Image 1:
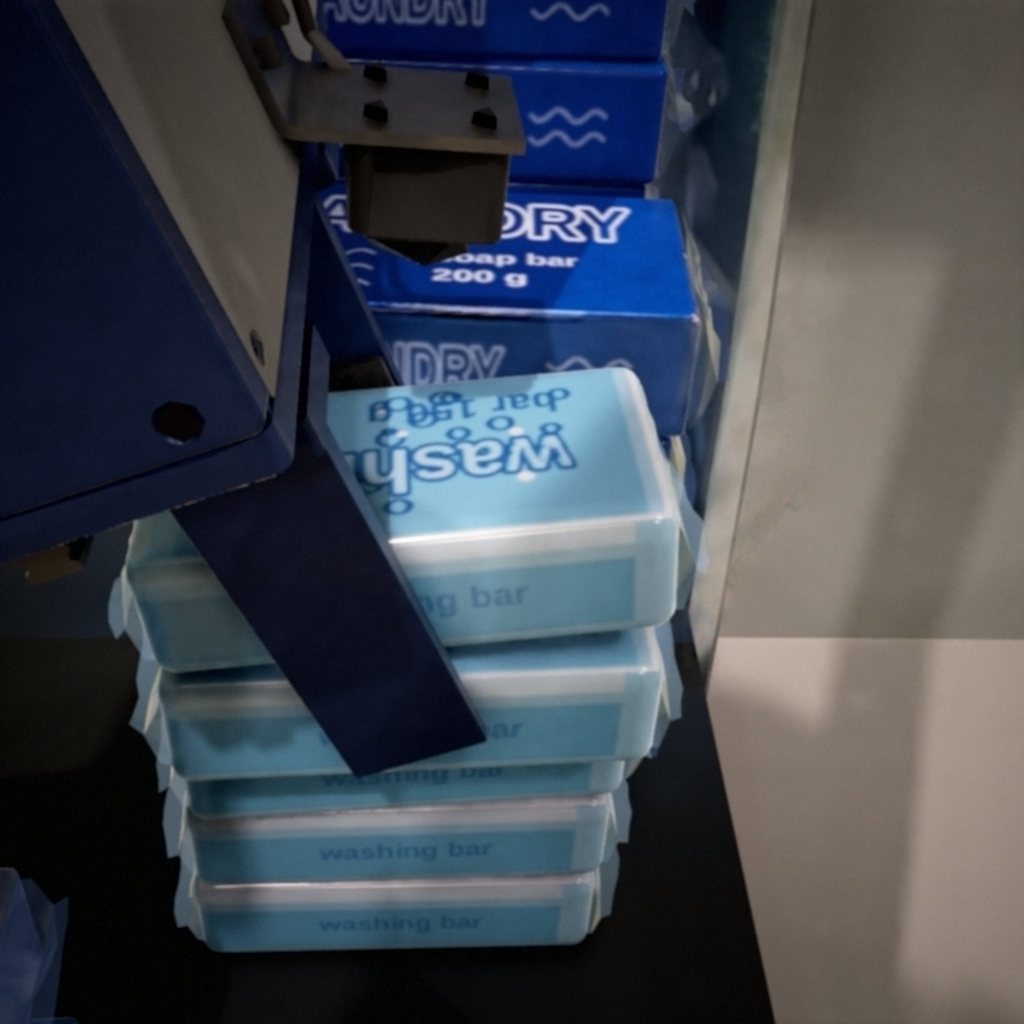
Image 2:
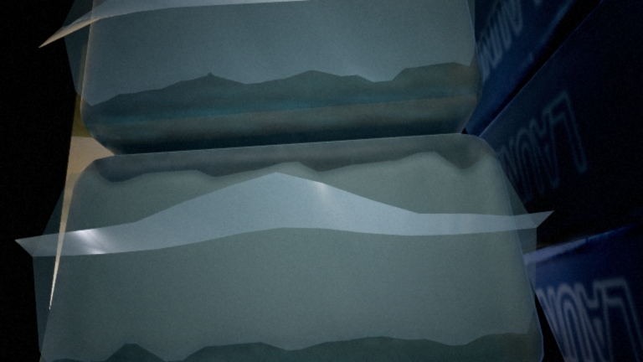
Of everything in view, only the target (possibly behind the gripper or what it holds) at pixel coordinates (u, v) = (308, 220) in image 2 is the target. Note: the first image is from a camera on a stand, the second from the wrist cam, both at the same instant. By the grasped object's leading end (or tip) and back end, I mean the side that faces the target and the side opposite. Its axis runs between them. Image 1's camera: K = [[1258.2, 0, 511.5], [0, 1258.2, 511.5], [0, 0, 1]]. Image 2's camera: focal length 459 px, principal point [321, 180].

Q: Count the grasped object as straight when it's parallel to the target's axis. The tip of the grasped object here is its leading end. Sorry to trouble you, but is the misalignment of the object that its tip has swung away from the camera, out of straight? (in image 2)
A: Yes
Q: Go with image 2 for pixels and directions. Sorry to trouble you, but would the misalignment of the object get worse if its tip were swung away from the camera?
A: Yes
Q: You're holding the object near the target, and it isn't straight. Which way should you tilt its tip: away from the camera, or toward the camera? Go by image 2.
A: toward
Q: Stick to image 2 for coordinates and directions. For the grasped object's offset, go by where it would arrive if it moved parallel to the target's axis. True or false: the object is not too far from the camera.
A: False
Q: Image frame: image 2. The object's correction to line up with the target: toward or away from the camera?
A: Toward
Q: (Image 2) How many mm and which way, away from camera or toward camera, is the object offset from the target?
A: 0.7 mm away from the camera.
